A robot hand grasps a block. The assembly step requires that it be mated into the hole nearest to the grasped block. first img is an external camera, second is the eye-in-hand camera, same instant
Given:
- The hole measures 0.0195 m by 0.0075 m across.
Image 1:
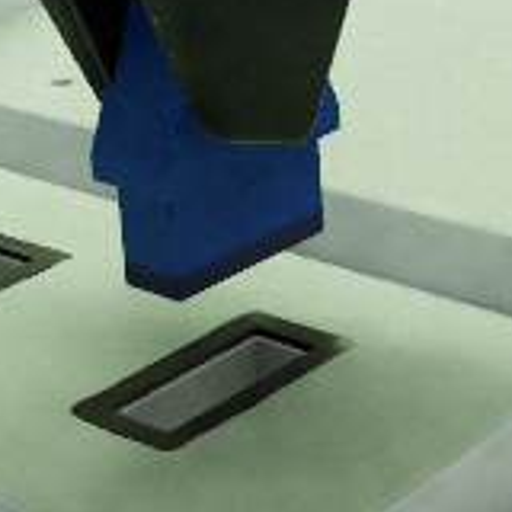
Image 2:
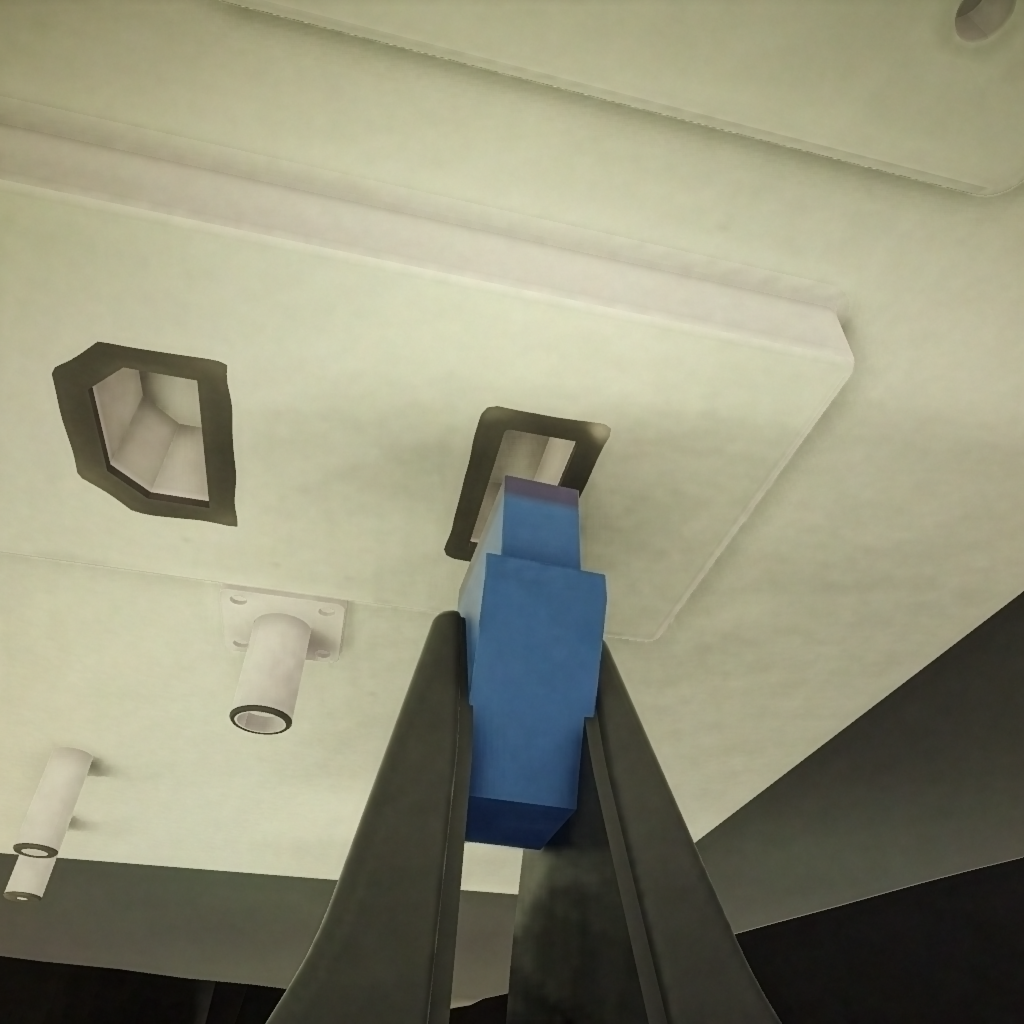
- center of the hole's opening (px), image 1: [214, 376]
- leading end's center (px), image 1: [227, 256]
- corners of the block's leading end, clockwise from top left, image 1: [124, 284], [271, 215], [325, 231], [179, 302]
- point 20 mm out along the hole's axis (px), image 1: [201, 156]
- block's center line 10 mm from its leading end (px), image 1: [219, 148]
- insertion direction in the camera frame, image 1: [0.05, 0.98, 0.21]
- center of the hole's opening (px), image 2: [518, 499]
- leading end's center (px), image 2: [513, 544]
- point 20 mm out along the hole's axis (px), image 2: [516, 668]
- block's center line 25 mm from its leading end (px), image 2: [503, 814]
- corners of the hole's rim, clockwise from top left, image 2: [505, 428], [580, 441], [530, 557], [466, 547]
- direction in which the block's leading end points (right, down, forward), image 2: [0.03, -0.77, 0.64]
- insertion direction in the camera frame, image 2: [0.02, -0.77, 0.64]
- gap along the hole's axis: 9.3 mm
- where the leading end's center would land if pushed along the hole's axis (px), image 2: [515, 472]
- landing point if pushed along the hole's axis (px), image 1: [233, 355]
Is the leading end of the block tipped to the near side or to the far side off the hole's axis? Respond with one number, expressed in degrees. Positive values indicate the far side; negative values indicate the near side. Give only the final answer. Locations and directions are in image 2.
0
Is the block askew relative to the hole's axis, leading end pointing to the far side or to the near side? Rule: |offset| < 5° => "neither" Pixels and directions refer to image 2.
neither
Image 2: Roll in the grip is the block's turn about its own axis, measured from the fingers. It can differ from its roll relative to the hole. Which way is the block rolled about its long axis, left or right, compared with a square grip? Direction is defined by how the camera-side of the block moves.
right
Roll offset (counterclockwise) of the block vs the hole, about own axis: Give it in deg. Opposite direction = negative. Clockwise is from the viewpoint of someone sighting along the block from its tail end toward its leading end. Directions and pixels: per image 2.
-2
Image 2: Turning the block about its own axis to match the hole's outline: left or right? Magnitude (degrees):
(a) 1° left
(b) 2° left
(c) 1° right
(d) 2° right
b
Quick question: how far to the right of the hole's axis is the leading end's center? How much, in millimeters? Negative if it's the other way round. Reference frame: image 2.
-0.4
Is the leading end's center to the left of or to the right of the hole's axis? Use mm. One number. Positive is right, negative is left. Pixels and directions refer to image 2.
-0.4
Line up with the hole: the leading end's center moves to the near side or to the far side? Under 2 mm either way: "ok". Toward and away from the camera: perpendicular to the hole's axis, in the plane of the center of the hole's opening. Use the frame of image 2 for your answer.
far side
